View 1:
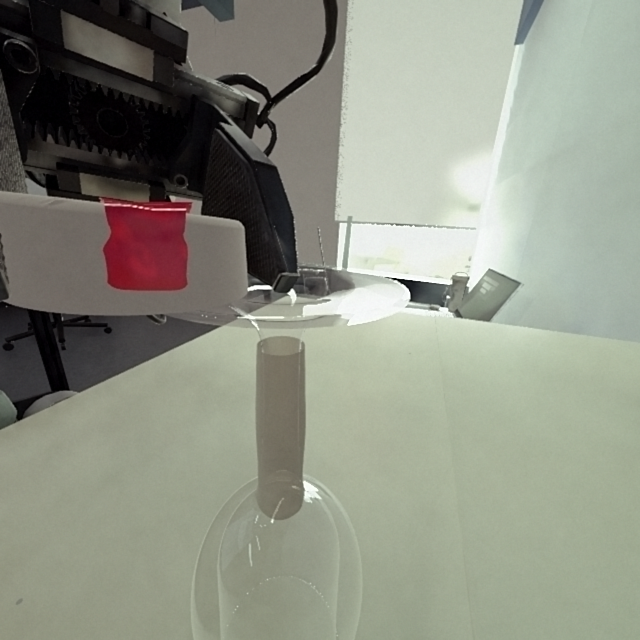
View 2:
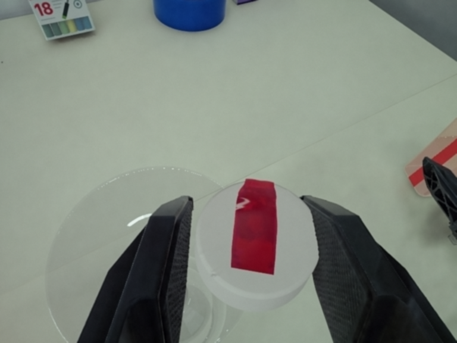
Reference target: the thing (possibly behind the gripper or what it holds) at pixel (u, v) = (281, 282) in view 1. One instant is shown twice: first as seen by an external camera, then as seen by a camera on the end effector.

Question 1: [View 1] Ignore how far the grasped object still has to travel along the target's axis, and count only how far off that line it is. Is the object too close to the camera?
Yes.
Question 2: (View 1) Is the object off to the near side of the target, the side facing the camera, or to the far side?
near
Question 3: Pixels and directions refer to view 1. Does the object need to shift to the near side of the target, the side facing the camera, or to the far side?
far
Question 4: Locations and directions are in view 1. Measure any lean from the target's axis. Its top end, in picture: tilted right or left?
right
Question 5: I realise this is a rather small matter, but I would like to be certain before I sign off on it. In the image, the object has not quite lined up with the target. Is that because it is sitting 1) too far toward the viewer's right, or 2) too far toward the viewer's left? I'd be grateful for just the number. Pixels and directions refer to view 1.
2
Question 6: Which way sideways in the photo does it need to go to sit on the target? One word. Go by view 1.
right
